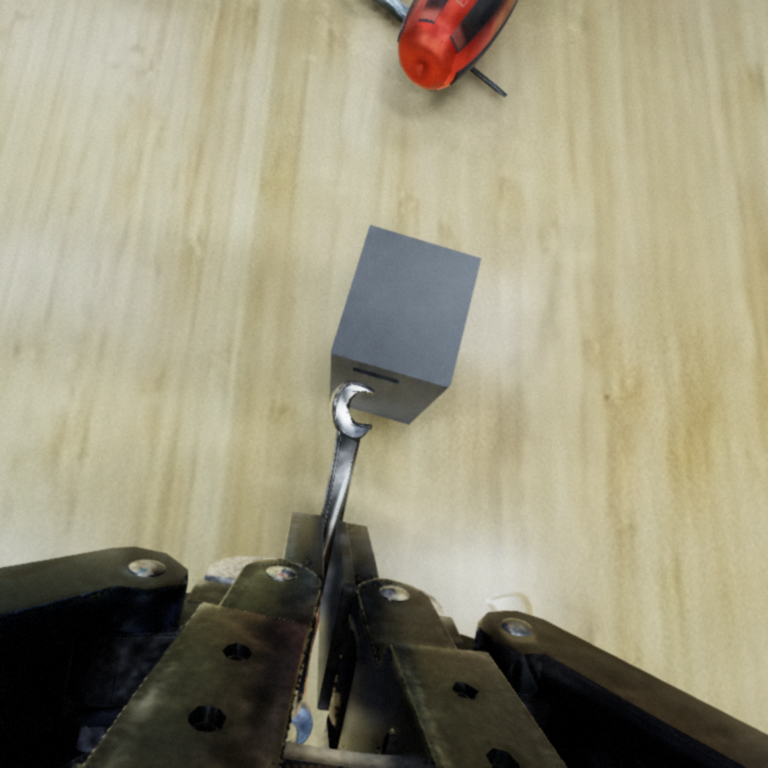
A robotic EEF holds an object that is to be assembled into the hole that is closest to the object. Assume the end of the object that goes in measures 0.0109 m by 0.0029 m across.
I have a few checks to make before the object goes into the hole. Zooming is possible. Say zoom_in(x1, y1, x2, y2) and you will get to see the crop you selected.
zoom_in(220, 320, 450, 550)
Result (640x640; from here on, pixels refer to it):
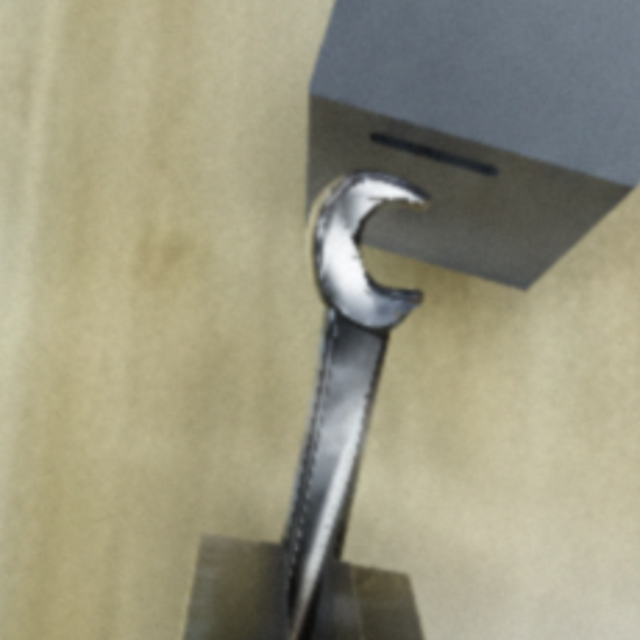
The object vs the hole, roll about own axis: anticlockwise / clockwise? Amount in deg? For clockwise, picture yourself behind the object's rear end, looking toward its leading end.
16.0° clockwise
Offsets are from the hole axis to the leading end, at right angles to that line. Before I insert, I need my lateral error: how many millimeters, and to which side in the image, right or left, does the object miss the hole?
3.4 mm, left
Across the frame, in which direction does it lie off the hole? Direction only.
left
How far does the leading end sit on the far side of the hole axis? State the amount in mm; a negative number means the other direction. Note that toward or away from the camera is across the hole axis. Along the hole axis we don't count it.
-3.4
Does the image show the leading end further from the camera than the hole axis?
no
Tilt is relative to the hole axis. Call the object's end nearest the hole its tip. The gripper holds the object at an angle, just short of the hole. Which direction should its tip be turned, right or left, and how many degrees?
Right, 4.0 degrees
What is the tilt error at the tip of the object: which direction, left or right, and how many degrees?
Left, 4.0°
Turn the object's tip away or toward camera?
away
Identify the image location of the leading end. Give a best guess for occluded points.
(387, 172)
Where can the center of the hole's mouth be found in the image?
(434, 154)
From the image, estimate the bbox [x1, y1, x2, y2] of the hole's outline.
[370, 132, 500, 176]
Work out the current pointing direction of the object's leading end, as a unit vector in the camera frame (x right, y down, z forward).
[0.21, -0.98, -0.01]
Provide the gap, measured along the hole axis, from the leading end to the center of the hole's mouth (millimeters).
3.5
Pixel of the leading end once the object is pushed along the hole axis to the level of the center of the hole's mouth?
(399, 133)
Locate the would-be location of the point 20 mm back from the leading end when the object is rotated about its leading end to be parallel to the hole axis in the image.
(320, 404)
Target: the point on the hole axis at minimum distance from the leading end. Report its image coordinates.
(424, 192)
